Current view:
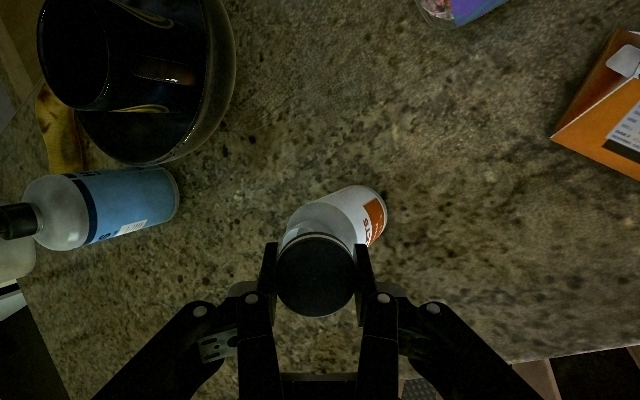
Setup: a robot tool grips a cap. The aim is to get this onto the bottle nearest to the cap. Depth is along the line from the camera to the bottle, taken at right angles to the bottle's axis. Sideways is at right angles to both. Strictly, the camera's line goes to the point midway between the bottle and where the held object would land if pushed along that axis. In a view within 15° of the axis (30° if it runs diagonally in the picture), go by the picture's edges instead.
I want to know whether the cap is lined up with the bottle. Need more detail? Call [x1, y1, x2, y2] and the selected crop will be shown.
[260, 140, 470, 350]
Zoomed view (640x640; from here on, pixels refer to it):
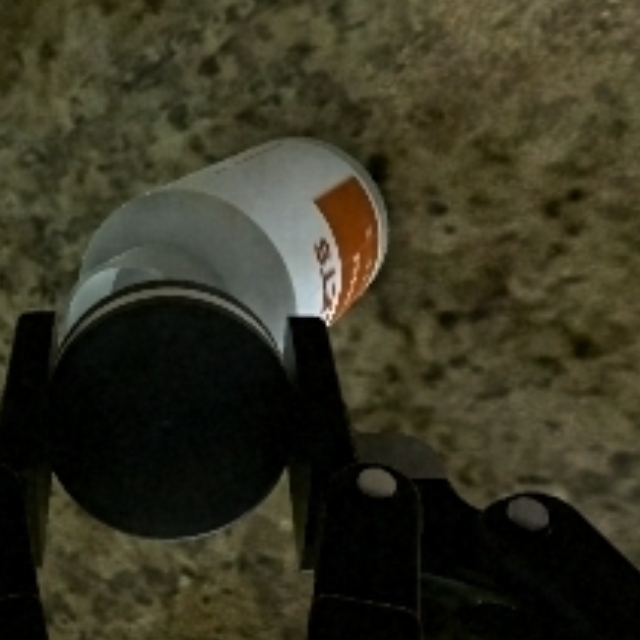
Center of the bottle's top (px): [131, 340]
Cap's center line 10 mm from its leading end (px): [169, 416]
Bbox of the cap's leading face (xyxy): [50, 277, 286, 500]
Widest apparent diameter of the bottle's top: 164 px
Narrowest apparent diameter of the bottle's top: 134 px
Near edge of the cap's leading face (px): [254, 312]
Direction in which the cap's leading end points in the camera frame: [-0.02, -0.19, 0.98]
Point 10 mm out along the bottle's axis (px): [106, 357]
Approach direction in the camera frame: [0.43, -0.18, 0.89]
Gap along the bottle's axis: 20.3 mm
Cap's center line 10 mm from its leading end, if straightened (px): [141, 414]
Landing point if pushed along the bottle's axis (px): [216, 351]
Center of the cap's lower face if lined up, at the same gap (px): [77, 377]
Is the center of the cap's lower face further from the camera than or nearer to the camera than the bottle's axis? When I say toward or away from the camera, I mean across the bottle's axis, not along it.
Nearer
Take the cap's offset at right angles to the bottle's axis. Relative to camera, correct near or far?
Far
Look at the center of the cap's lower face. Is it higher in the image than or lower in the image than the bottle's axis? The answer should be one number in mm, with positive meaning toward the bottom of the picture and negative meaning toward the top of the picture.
11.3
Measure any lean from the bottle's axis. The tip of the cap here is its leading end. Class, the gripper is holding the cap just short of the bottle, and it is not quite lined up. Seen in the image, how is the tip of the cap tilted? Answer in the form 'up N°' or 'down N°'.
up 16°
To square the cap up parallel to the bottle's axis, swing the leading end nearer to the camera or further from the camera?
Nearer
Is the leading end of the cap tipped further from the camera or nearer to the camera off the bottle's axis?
Further
